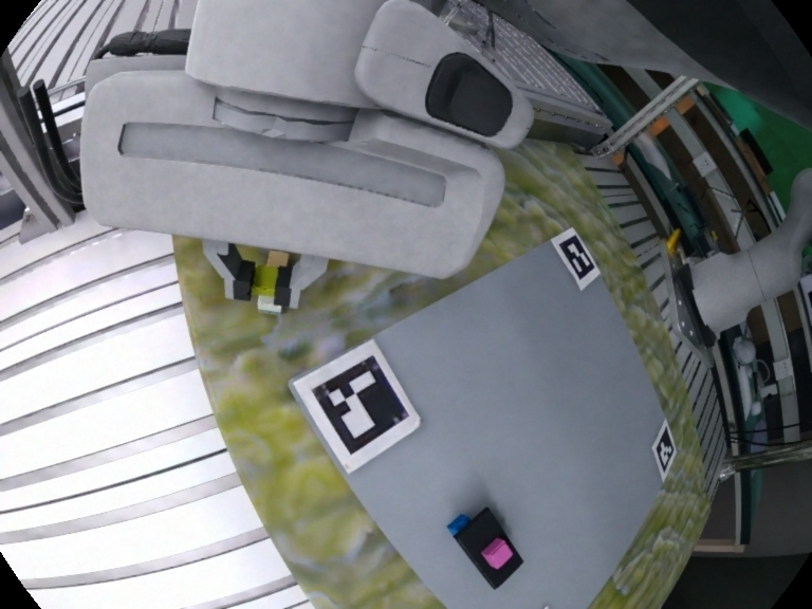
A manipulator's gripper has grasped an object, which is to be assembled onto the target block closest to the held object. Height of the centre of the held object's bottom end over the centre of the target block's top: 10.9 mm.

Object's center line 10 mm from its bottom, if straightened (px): (266, 277)
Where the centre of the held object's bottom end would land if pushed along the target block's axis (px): (266, 290)
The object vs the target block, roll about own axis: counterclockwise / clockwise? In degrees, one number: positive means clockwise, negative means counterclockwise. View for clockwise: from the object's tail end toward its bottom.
-2
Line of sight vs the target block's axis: 22 degrees
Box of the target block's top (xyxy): [259, 271, 284, 304]
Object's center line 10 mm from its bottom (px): (265, 277)
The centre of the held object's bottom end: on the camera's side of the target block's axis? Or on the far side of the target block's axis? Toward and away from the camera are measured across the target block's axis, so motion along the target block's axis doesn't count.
Camera's side
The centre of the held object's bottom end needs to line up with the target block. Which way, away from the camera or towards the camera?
Away
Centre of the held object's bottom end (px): (266, 284)
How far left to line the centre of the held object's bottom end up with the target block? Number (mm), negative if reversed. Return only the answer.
-3.9
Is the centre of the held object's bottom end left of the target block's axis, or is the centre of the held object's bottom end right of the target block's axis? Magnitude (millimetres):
Left, 3.9 mm
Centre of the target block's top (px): (272, 287)
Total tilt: 1 degree
